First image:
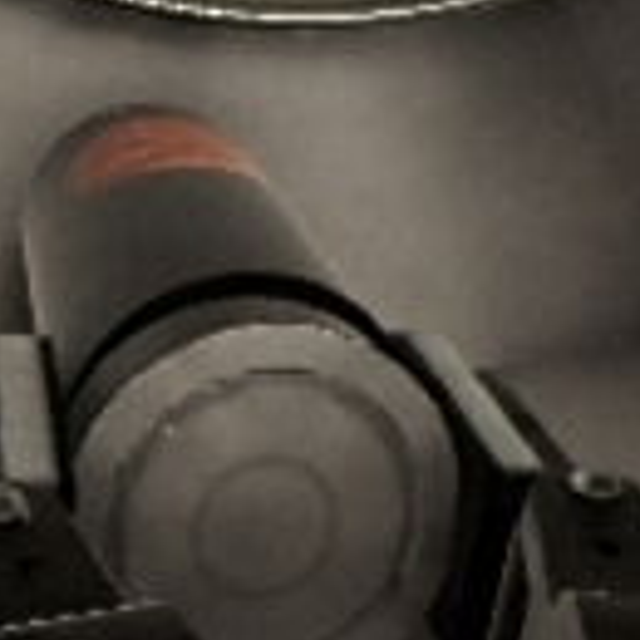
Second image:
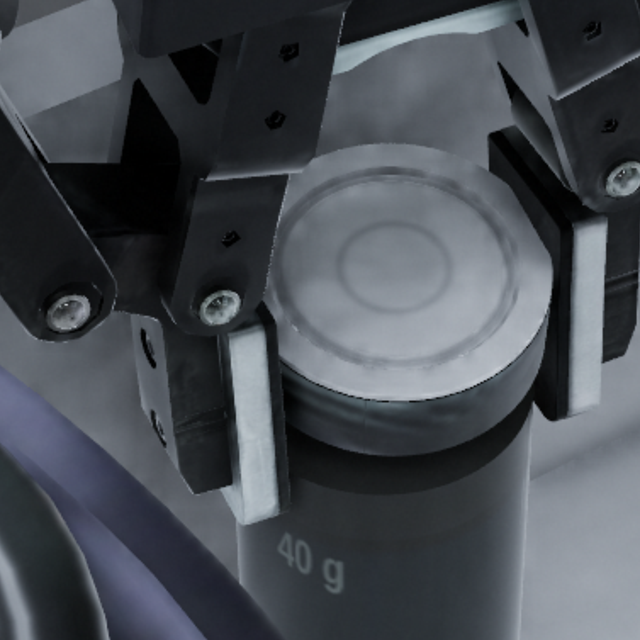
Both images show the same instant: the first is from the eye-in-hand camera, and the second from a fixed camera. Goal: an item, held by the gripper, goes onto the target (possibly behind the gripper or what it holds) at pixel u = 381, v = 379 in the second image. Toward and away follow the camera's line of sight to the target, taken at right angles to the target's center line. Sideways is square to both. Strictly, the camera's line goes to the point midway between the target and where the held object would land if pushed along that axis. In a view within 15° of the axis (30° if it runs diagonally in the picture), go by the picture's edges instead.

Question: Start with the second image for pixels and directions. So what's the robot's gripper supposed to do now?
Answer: Tilt the item's back end 2° left and 8° away from the camera, pivoting on its leading end. Move the item 1 mm left and 1 mm towards the camera. Then guide it straight on.
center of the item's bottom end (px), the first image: (238, 487)
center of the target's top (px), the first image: (238, 445)
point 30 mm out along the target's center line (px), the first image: (295, 583)
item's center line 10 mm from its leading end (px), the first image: (259, 519)
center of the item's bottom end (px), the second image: (390, 326)
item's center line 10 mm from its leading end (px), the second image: (393, 280)
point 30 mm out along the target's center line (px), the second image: (382, 214)
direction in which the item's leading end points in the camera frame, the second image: [-0.05, 0.55, 0.83]
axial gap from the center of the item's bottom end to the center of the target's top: 9 mm
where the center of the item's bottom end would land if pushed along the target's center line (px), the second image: (390, 372)
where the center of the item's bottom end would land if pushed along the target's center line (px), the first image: (224, 451)
